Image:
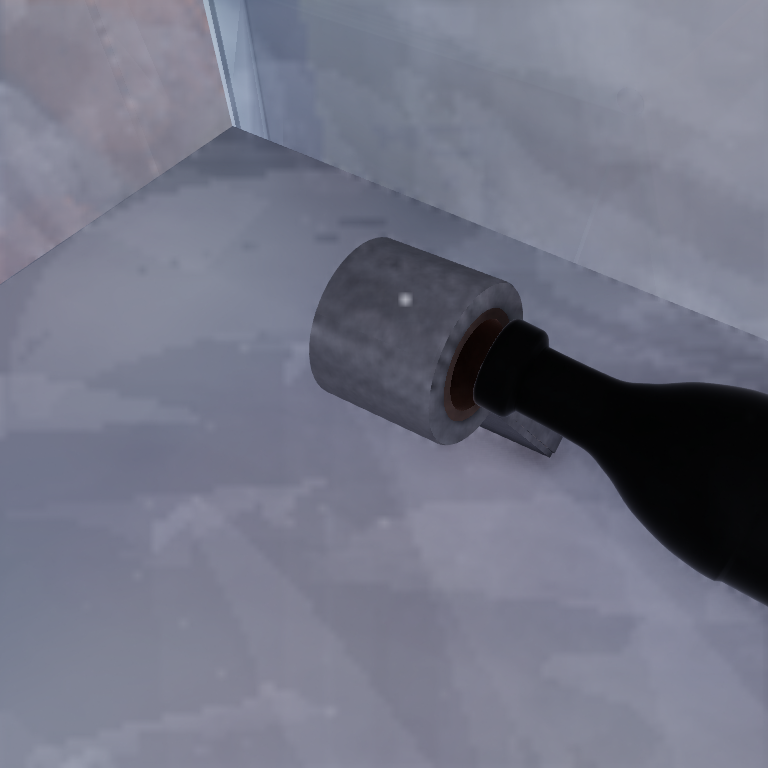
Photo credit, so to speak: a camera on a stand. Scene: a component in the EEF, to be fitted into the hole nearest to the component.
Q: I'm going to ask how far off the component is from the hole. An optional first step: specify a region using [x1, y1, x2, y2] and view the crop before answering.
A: [328, 180, 768, 620]
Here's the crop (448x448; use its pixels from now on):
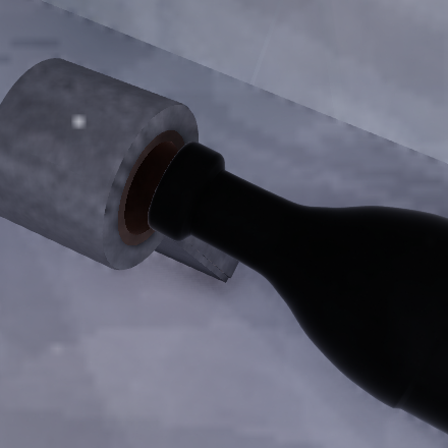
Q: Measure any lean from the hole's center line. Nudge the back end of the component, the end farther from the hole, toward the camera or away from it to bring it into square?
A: Toward the camera
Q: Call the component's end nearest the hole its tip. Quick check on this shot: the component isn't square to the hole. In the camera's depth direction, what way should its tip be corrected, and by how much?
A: Away from the camera, 12°
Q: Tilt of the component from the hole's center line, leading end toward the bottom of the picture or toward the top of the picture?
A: up
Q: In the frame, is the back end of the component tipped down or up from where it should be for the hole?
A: down
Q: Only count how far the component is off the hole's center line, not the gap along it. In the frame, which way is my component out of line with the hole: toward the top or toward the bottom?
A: top
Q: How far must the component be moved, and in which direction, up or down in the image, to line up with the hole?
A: 2.0 mm down
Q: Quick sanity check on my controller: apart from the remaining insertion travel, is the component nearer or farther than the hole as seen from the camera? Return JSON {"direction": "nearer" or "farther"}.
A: {"direction": "nearer"}
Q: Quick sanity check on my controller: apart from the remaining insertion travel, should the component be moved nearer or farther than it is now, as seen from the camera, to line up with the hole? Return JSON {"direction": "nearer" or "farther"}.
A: {"direction": "farther"}
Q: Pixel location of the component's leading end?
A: (168, 182)
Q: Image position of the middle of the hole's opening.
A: (152, 188)
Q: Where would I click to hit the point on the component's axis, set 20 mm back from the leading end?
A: (272, 235)
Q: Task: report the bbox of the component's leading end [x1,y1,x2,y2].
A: [144, 138, 192, 226]
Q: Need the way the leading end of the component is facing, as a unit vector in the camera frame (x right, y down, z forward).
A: [-0.85, -0.45, 0.28]
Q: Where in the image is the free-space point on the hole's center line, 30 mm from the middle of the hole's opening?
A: (304, 252)
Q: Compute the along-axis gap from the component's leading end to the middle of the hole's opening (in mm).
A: 4.2
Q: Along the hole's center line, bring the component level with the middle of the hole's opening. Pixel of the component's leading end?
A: (148, 174)
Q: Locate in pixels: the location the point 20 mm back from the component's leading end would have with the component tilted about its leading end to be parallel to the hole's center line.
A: (271, 224)
